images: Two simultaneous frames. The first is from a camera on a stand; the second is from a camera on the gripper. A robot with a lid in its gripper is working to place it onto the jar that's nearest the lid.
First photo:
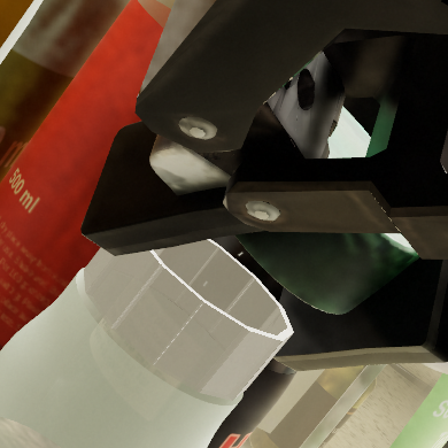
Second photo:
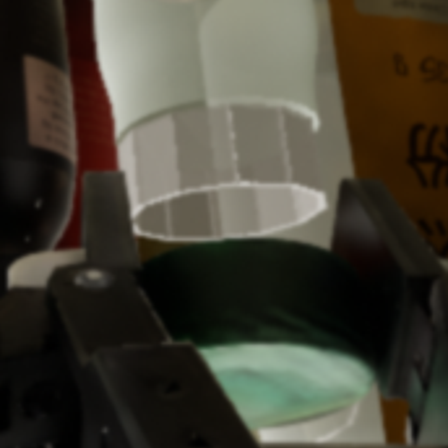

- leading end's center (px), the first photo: [273, 215]
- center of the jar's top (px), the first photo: [212, 271]
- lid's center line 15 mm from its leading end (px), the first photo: [338, 161]
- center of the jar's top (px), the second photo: [225, 214]
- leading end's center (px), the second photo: [236, 294]
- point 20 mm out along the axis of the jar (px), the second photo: [238, 325]
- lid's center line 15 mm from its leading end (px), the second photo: [244, 378]
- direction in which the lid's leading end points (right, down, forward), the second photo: [-0.01, -0.83, 0.56]
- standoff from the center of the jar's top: 15 mm
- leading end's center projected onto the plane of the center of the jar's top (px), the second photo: [226, 209]
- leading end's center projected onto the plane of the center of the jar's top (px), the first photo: [219, 282]
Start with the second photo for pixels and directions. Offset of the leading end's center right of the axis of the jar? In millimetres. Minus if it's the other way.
0
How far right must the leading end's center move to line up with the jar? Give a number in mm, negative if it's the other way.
0
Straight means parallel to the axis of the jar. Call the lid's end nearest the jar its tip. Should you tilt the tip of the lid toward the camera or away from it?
toward
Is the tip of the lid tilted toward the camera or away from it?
away
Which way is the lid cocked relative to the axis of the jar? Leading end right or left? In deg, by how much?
right, 1 degree
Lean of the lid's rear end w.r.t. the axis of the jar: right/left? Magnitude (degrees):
left, 1 degree
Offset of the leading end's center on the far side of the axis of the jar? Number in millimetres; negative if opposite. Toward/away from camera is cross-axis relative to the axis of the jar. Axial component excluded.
-3
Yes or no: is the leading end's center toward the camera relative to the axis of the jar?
yes
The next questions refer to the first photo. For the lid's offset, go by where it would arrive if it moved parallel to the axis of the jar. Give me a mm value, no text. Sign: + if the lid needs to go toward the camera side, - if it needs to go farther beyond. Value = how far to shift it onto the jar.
-2
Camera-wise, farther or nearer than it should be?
Nearer
